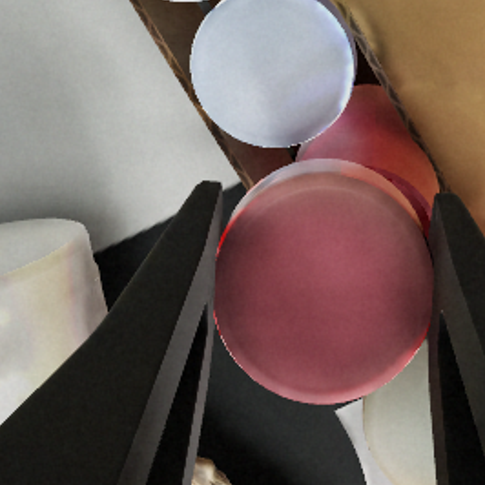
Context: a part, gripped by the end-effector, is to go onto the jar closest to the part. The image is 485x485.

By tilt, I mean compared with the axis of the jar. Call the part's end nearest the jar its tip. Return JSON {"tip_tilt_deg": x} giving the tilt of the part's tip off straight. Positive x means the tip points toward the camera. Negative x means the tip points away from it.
{"tip_tilt_deg": -9}

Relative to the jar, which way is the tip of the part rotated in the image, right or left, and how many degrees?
Left, 3 degrees

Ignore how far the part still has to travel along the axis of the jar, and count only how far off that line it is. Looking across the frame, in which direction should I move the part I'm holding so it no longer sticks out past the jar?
To the right.

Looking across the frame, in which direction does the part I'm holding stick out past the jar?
To the left.

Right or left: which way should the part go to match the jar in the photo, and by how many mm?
Right, 5 mm
